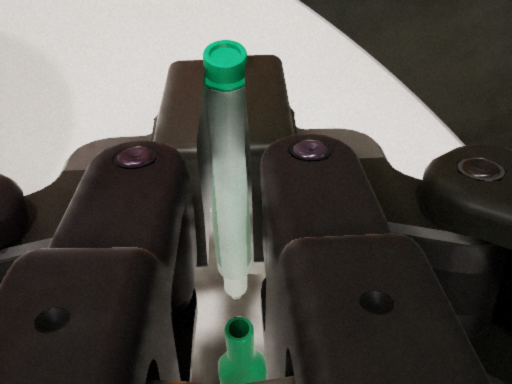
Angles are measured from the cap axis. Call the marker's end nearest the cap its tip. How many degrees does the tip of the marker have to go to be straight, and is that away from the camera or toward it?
6°, toward the camera

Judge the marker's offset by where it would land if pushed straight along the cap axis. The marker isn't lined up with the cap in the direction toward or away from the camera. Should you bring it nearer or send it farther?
Farther

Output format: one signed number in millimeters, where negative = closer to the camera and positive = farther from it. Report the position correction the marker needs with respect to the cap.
1.7

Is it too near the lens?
Yes
